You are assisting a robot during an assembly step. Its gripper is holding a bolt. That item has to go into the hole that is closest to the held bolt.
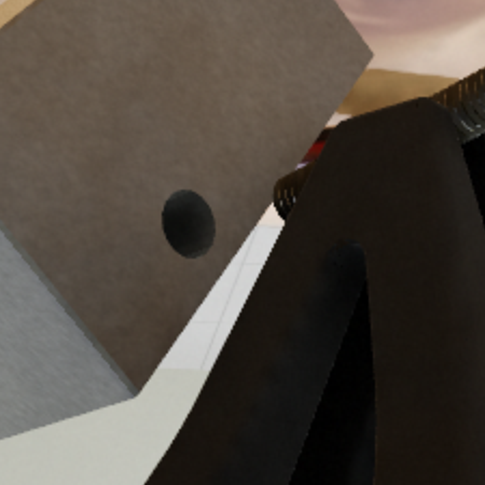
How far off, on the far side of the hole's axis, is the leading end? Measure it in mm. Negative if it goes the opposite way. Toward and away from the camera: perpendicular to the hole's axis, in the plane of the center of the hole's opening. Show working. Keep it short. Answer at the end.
Leading end at (289,203), hole at (189,223)
Gap along the axis ≈ 11.6 mm
Pushed straight in, it lands at (221,230)
Its miss has a component of 28.7 px further from the camera
Scale that way ≈ 6.42 px/mm
Offset = 28.7 / 6.42 = 4.5 mm
Final answer: 4.5
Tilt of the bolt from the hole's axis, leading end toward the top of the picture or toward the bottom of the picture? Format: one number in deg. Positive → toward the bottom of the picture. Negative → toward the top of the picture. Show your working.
Leading end at (289,203)
20 mm back along its center line: (418,134)
If it were straight, that would be at (421,149)
The difference has a component of 14.5 px toward the top of the picture
At about 9.8 px/mm, that's 14.5 / 9.8 = 1.5 mm
Its tail end leans asin(1.5 / 20) = 4° that way, so its leading end points toward the bottom of the picture
Final answer: 4
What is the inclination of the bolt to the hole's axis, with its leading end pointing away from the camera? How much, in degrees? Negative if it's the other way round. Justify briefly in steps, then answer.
If it were straight, the bolt would be seen about 47° from end-on
It's seen about 49° from end-on
Its tail end leans 49 - 47 = 2° further from the camera, so its leading end points nearer to the camera
Final answer: -2
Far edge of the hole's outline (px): (212,214)
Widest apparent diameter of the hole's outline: 71 px
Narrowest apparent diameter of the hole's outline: 52 px
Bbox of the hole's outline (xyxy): [162, 189, 215, 258]
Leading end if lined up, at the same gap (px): (256,195)
